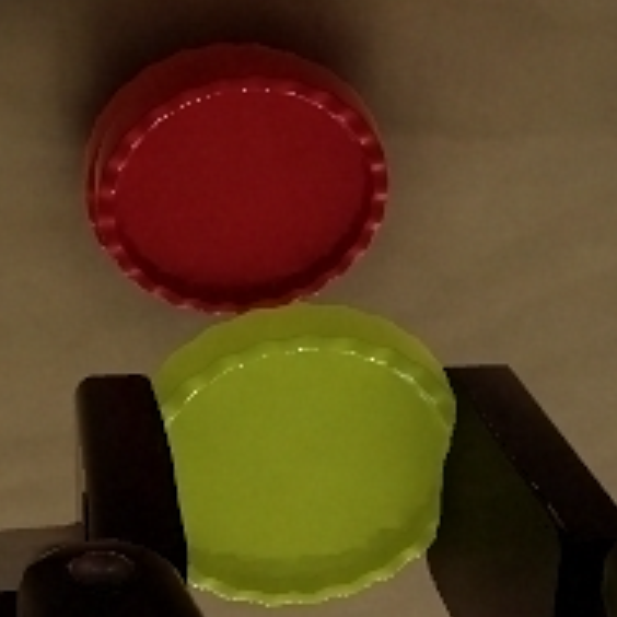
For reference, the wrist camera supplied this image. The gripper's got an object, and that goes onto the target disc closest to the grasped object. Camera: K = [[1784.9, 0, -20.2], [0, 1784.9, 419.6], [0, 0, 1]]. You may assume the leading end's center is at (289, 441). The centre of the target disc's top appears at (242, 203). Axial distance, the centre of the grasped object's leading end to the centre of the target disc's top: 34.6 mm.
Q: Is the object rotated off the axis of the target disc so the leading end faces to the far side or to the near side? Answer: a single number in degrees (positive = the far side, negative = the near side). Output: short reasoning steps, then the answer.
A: Leading end at (289, 441)
10 mm back along its center line: (305, 505)
If it were straight, that would be at (302, 515)
The difference has a component of 8.5 px to the near side
At about 7.61 px/mm, that's 8.5 / 7.61 = 1.1 mm
Its rear end leans asin(1.1 / 10) = 6° that way, so its leading end points to the far side
So: +6

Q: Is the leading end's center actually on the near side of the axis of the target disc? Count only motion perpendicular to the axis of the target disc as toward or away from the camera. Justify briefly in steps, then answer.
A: Leading end at (289, 441), target disc at (242, 203)
Gap along the axis ≈ 34.6 mm
Pushed straight on, it lands at (252, 228)
Its miss has a component of 26.8 px to the far side
Scale that way ≈ 7.35 px/mm
Offset = 26.8 / 7.35 = 3.6 mm
So: no

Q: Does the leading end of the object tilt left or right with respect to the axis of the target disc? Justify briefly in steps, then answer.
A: Leading end at (289, 441)
10 mm back along its center line: (305, 505)
If it were straight, that would be at (302, 515)
The difference has a component of 4.6 px right
At about 11.04 px/mm, that's 4.6 / 11.04 = 0.4 mm
Its rear end leans asin(0.4 / 10) = 2° that way, so its leading end points left
So: left

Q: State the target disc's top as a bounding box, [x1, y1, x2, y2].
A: [96, 76, 390, 316]

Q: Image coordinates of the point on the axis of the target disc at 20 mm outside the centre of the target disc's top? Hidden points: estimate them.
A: (262, 318)

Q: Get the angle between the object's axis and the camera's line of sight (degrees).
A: 37°

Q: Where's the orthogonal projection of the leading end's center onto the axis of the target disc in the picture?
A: (278, 414)

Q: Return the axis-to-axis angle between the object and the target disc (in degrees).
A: 7°
